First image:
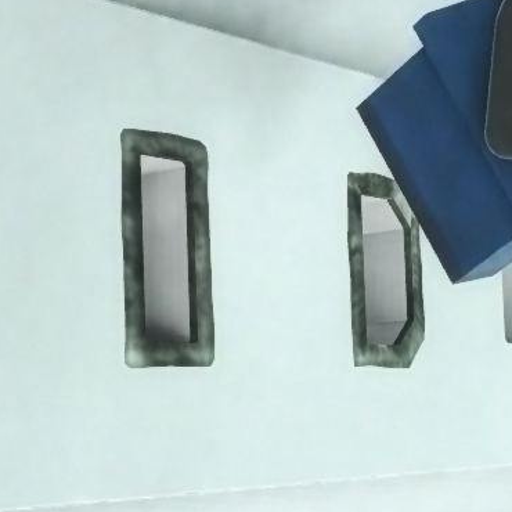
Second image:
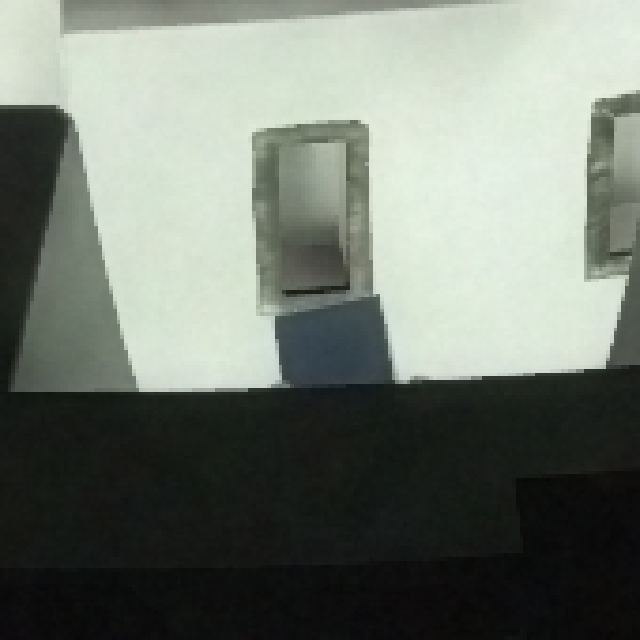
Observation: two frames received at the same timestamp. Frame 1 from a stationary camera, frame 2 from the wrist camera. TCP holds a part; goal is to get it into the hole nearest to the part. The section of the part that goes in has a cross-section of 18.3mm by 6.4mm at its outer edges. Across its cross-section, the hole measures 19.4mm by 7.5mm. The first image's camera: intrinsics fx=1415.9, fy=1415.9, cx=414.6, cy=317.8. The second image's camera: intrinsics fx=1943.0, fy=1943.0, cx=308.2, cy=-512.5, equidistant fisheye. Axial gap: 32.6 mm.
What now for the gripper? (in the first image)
Tilt the part's rear end 25.2° toward the bottom of the picture, pivoting on its leading end. Twist it 9.6° clockwise, as seen from its rear end. Move the part 2 mm toward the bottom of the picture. Then slide it straight in.

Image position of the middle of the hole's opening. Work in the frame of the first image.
[169, 249]

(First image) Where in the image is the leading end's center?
[424, 192]

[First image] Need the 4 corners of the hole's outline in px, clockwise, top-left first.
[139, 150], [192, 160], [198, 344], [145, 342]

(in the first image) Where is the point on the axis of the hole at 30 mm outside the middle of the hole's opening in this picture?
[405, 213]

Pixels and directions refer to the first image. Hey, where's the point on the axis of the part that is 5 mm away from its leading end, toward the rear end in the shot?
[462, 161]

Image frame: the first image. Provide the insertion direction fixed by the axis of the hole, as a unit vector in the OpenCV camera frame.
[-0.81, 0.08, 0.58]

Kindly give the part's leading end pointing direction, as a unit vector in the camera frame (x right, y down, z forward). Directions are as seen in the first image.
[-0.65, 0.49, 0.58]

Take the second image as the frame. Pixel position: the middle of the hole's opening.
[314, 220]

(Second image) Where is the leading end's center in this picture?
[351, 392]

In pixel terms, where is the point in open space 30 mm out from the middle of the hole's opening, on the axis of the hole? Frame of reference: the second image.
[353, 388]

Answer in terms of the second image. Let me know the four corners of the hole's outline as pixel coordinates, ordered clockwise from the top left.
[275, 145], [348, 139], [351, 291], [282, 297]

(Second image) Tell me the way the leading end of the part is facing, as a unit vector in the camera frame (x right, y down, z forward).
[0.01, 0.23, 0.97]

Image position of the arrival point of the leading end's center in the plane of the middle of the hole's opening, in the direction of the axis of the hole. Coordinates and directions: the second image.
[309, 208]

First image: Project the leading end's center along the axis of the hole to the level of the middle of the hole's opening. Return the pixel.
[165, 233]

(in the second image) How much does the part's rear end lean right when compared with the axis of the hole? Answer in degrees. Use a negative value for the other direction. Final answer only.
-2.4

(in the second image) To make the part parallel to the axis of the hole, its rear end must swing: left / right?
right

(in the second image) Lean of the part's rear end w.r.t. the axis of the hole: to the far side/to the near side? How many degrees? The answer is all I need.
near side, 25.1°

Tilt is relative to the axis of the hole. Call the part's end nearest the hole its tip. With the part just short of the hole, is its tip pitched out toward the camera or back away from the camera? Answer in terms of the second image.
Back away from the camera
